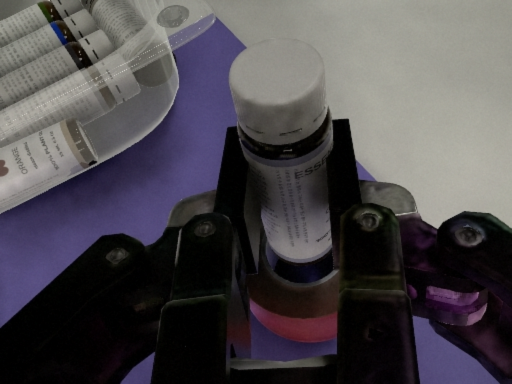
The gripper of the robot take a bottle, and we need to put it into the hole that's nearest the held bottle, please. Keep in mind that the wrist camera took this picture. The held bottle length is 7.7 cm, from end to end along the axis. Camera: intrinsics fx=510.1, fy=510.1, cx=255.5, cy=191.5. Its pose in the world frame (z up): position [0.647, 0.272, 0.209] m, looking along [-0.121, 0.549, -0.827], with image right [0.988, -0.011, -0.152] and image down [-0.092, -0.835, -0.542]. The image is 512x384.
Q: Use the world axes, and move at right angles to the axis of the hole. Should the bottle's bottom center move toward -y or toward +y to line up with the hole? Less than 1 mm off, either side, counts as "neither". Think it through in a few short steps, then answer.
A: Move to the right ≈ 0.1 mm, along [1.00, 0.08, 0.00]
Move further from the camera ≈ -2.9 mm, along [-0.08, 1.00, 0.00]
y: 0.1 × 0.08 + -2.9 × 1.0 = -2.9 mm
Answer: -y

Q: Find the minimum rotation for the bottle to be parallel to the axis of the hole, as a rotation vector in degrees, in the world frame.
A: [1, 0, 0]

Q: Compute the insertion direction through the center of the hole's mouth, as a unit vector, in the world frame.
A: [0.00, 0.00, -1.00]

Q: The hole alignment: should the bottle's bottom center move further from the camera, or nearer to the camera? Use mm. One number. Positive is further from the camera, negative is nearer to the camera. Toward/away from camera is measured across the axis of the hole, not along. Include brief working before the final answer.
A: Bottom at (302, 236), hole at (304, 246)
Gap along the axis ≈ 1.5 mm
Pushed straight in, it lands at (302, 238)
Its miss has a component of 7.6 px further from the camera
Scale that way ≈ 2.6 px/mm
Offset = 7.6 / 2.6 = 2.9 mm
Answer: -2.9

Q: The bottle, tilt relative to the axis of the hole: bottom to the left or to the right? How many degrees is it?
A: 0 degrees

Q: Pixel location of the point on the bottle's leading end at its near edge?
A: (307, 267)

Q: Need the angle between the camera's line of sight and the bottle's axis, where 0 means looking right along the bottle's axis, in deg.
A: 29 degrees

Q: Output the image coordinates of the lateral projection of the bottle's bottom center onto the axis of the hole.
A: (304, 244)
